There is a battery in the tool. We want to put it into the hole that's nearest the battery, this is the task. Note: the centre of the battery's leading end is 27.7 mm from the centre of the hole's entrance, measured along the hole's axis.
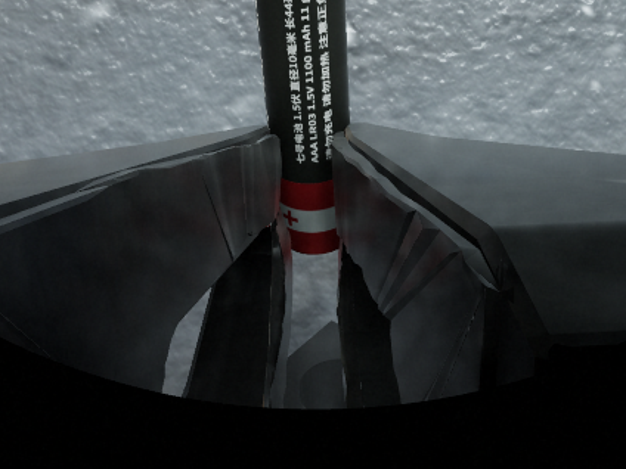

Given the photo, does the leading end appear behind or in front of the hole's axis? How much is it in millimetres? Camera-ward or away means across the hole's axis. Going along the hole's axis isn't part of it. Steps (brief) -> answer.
Leading end at (317, 238), hole at (338, 387)
Gap along the axis ≈ 27.7 mm
Pushed straight in, it lands at (326, 398)
Its miss has a component of 10.0 px toward the viewer
Scale that way ≈ 4.97 px/mm
Offset = 10.0 / 4.97 = 2.0 mm
Answer: in front, 2.0 mm

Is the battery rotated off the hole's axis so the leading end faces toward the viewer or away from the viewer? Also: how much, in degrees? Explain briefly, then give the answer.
Leading end at (317, 238)
30 mm back along its center line: (302, 33)
If it were straight, that would be at (304, 23)
The difference has a component of 8.3 px toward the viewer
At about 2.37 px/mm, that's 8.3 / 2.37 = 3.5 mm
Its tail end leans asin(3.5 / 30) = 7° that way, so its leading end points away from the viewer
Answer: away, 7°

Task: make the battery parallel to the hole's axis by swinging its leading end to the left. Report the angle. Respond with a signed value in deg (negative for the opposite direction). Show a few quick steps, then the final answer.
Leading end at (317, 238)
30 mm back along its center line: (302, 33)
If it were straight, that would be at (304, 23)
The difference has a component of 1.9 px to the left
At about 8.52 px/mm, that's 1.9 / 8.52 = 0.2 mm
Its tail end leans asin(0.2 / 30) = 0° that way
Answer: 0

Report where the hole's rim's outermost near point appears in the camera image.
(340, 419)

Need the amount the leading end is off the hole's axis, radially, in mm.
2.7 mm
